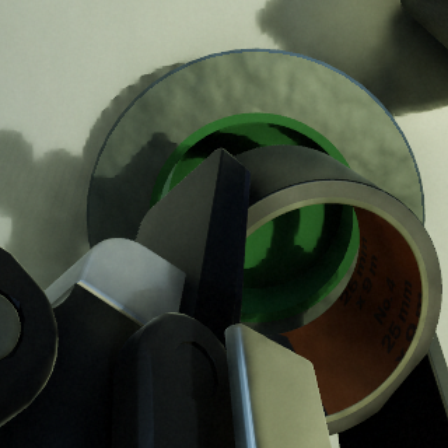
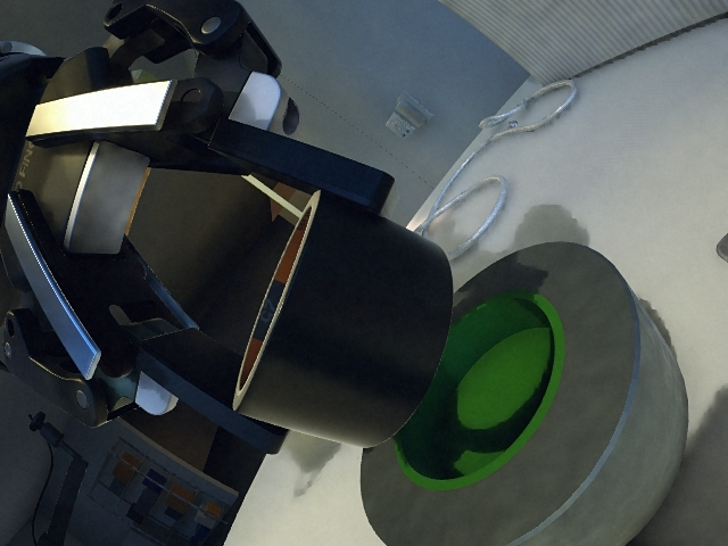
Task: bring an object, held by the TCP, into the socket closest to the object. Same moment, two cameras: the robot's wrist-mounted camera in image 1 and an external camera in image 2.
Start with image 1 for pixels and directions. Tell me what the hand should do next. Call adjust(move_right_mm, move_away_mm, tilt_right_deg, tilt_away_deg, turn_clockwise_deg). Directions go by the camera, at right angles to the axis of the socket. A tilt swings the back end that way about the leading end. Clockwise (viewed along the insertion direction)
adjust(-4.1, 0.8, -13, -5, 0)
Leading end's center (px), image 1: (276, 250)
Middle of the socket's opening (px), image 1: (255, 219)
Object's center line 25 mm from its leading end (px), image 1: (318, 313)
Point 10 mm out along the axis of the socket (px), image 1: (256, 231)
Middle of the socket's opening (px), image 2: (467, 382)
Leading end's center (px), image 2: (385, 340)
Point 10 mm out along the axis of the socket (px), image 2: (439, 363)
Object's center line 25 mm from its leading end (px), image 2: (273, 298)
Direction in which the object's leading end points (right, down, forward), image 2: [0.88, 0.38, 0.28]
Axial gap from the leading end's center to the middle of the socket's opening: 2.58 cm
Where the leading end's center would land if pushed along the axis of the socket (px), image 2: (467, 395)
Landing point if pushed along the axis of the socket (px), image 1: (271, 214)
